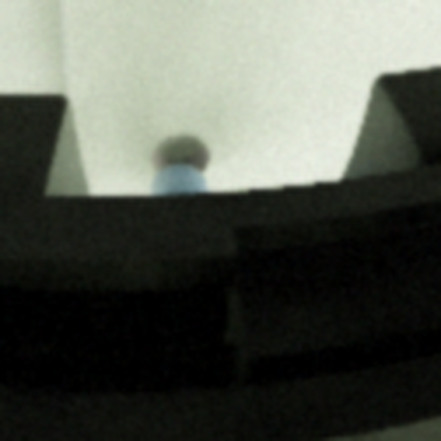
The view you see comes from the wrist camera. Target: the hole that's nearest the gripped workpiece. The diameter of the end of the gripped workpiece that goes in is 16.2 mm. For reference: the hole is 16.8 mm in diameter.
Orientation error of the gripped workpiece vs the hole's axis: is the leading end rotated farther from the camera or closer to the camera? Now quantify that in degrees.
Unclear from this view: somewhere between 8 degrees farther and 39 degrees farther. I'd look again from closer, or from another side.

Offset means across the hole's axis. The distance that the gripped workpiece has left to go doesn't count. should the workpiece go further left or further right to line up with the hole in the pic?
further right

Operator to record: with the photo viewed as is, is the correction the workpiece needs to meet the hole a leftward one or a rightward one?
Rightward

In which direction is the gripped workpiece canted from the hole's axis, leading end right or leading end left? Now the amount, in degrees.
Hard to tell from this view: probably between 4 degrees left and 26 degrees right. I'd look again from closer, or from another side.

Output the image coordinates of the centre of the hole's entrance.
(181, 159)

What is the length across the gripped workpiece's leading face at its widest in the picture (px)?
59 px

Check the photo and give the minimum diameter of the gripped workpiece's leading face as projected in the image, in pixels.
53 px

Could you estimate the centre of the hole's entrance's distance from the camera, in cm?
20.8 cm

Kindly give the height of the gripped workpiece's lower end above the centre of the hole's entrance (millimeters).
14 mm

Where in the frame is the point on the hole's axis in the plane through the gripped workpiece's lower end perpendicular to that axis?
(184, 184)

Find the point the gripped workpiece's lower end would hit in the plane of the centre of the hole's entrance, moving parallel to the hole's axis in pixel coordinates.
(175, 164)
